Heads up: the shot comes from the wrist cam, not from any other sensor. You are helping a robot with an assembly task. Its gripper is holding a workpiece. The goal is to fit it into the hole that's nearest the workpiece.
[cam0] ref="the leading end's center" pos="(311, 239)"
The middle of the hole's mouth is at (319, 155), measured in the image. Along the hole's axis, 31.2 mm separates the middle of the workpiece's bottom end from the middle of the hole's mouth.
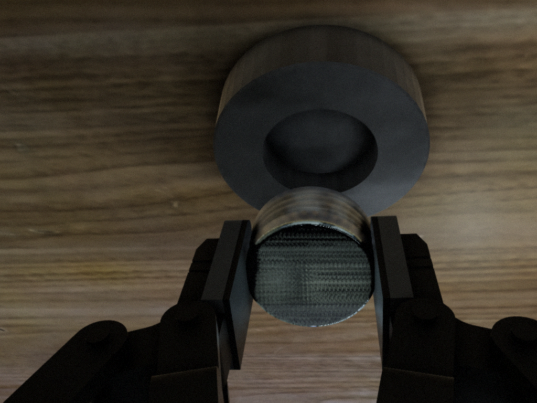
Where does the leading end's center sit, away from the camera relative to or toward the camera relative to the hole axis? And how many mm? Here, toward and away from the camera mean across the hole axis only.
4.9 mm away
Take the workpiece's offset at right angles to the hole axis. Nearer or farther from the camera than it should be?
farther
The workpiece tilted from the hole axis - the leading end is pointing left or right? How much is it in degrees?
1° right
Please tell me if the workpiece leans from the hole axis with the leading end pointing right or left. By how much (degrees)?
1° right
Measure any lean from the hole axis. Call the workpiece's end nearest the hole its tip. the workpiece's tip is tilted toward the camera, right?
no
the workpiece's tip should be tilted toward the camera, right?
yes
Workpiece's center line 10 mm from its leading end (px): (310, 259)
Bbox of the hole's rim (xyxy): [262, 108, 377, 195]
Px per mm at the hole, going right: 3.1
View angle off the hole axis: 42°
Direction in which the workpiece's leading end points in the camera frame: [0.09, -0.50, 0.86]
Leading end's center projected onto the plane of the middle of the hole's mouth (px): (313, 166)
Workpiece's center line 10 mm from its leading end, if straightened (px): (311, 266)
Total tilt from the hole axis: 16°
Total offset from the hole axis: 5.3 mm
